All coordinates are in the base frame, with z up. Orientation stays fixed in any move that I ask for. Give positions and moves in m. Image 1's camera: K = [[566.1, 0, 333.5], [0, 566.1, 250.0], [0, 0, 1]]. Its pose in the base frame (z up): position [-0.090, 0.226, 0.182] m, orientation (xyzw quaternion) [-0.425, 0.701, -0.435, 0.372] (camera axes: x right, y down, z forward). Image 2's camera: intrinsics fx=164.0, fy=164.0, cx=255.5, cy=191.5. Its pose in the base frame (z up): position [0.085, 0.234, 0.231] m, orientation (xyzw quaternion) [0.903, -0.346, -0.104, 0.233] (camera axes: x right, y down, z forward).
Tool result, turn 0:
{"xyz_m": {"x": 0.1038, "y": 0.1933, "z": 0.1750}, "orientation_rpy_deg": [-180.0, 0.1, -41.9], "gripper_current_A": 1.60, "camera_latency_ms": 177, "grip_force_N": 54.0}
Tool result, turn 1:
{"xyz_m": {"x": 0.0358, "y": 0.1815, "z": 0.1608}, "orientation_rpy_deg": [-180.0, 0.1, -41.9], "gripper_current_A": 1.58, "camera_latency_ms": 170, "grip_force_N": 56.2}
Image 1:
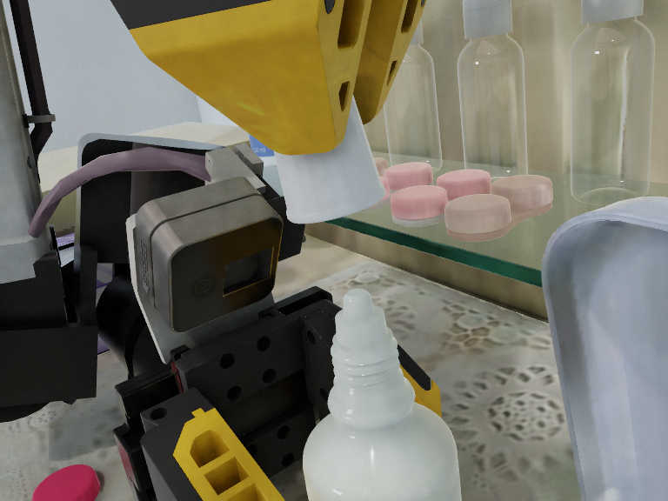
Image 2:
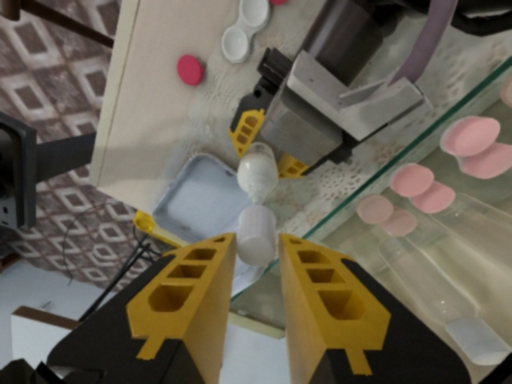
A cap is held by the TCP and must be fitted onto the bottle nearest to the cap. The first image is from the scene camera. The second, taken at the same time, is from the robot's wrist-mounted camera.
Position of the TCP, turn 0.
{"x": 0.1038, "y": 0.1933, "z": 0.1750}
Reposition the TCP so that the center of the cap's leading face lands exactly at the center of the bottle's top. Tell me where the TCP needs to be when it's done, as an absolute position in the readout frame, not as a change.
{"x": 0.0345, "y": 0.1805, "z": 0.1375}
